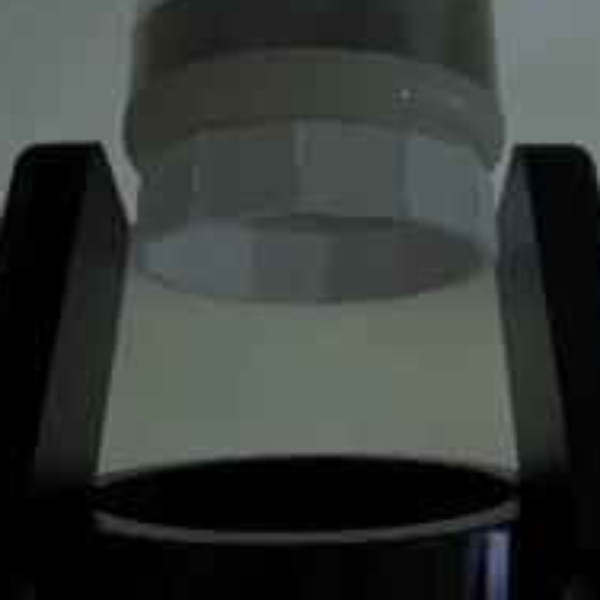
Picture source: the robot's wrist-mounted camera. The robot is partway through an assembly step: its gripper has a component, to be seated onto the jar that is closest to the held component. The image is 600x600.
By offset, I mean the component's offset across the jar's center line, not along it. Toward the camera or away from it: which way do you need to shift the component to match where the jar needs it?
Away
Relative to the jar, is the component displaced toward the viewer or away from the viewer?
Toward the viewer
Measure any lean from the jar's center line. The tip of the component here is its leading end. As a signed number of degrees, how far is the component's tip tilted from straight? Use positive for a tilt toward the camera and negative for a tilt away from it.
+12°
